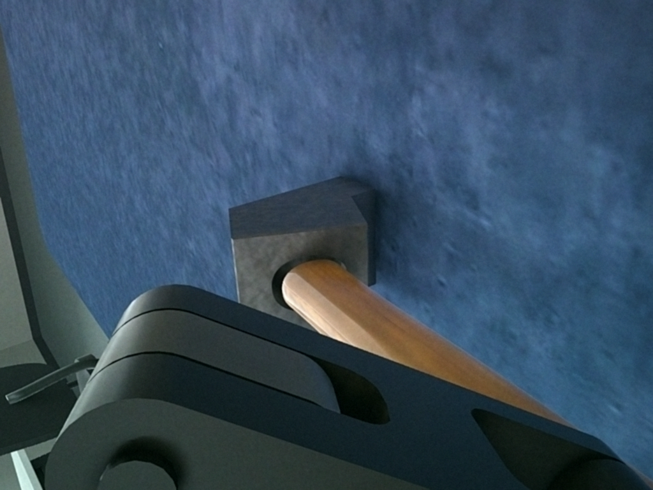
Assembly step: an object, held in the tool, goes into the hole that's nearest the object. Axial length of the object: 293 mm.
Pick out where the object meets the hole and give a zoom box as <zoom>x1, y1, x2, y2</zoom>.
<zoom>150, 160, 480, 490</zoom>
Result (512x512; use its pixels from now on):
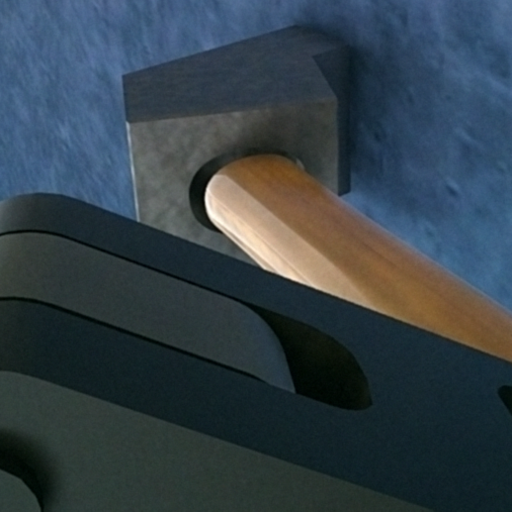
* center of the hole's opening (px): (249, 191)
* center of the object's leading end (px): (252, 191)
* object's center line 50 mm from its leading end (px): (328, 254)
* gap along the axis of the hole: 5 mm
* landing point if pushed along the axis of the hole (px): (249, 182)
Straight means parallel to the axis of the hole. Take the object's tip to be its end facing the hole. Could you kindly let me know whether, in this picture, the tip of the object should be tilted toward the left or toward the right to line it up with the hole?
The tip should be tilted toward the right.
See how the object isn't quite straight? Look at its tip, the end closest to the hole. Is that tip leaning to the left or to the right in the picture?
Left
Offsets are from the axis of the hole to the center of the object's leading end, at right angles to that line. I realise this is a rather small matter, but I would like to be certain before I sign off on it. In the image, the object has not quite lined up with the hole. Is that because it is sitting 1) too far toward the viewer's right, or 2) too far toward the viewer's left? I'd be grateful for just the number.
1
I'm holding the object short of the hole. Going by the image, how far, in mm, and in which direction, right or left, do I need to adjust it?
1 mm, left
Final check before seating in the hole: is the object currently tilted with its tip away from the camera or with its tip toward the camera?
It is tilted with its tip 7° away from the camera.
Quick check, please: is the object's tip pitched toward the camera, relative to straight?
No
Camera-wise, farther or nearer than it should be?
Nearer
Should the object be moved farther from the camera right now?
Yes
